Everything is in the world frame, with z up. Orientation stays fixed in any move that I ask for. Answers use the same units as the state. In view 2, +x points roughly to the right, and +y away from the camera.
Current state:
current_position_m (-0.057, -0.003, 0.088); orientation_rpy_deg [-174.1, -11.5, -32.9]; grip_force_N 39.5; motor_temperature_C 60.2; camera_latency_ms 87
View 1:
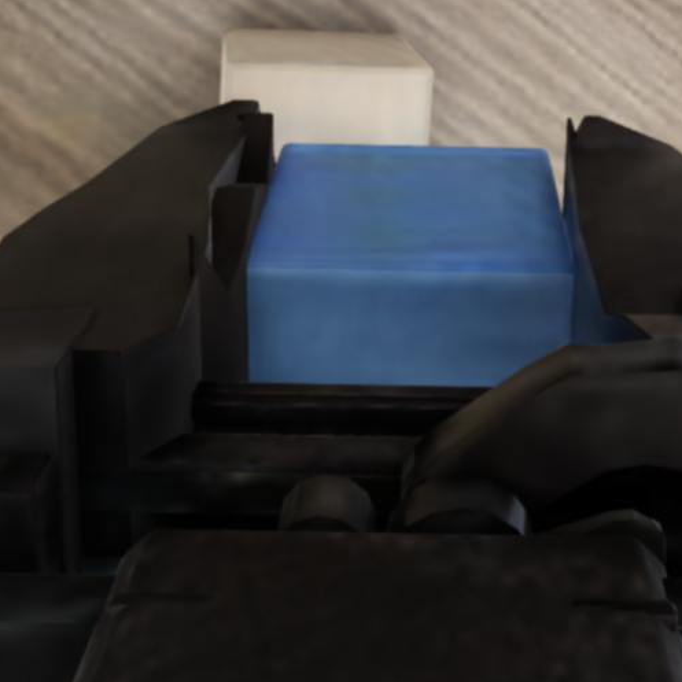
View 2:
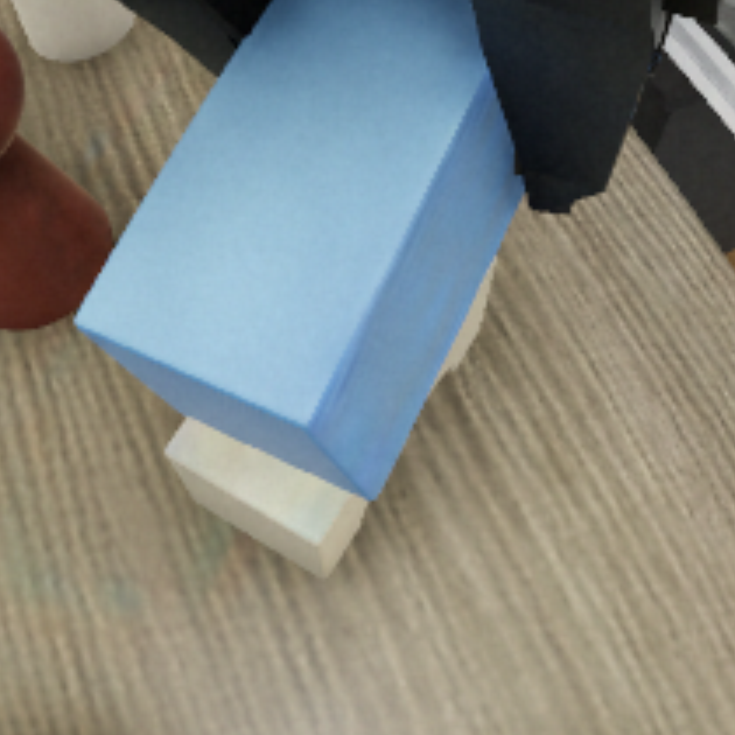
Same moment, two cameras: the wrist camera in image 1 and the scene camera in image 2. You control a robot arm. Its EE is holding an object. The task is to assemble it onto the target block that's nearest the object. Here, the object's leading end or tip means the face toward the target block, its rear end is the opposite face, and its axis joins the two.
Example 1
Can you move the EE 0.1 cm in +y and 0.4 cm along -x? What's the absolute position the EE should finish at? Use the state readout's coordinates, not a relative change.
(-0.061, -0.002, 0.088)
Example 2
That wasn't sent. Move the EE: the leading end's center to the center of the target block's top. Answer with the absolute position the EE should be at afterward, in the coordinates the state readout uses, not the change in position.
(-0.063, 0.001, 0.052)
